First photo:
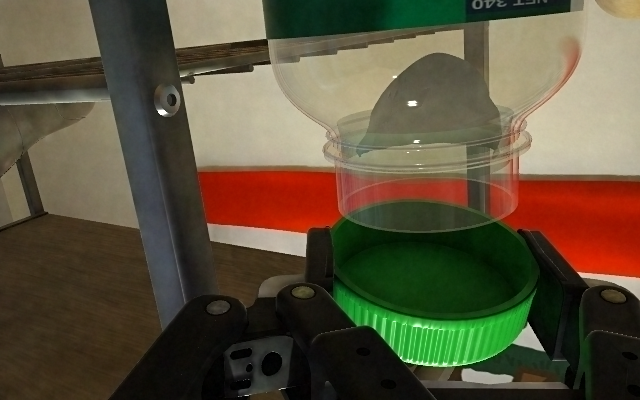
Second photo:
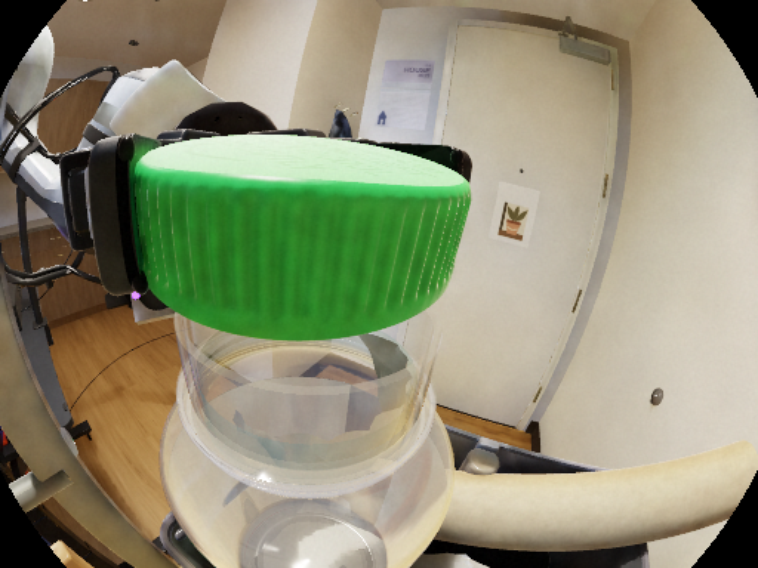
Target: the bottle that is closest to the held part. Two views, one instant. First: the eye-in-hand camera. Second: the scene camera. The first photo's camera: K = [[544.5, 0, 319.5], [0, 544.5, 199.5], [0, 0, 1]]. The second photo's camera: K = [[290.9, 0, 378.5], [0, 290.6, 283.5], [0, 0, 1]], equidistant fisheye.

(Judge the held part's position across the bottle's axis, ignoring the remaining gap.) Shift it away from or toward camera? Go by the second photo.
Toward

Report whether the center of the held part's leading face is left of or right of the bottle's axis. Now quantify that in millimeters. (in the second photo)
left, 3.3 mm

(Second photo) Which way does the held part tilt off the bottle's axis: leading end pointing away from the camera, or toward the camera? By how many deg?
away, 12°

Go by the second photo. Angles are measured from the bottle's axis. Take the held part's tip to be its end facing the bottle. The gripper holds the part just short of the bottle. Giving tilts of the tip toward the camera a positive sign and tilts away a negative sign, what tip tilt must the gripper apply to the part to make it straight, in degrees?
+12°
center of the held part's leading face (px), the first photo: (428, 248)
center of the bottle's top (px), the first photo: (425, 201)
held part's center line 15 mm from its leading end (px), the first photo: (423, 291)
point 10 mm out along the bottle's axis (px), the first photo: (426, 233)
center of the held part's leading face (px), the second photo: (297, 234)
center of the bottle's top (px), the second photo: (309, 304)
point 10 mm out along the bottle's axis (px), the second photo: (313, 252)
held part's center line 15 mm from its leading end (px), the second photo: (304, 157)
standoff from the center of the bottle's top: 11.9 mm
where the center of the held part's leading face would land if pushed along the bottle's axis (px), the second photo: (293, 291)
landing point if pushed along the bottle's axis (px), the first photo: (427, 209)

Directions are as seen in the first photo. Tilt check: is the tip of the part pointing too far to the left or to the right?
right

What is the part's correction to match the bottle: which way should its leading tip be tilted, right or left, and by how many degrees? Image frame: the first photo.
Left, 8 degrees
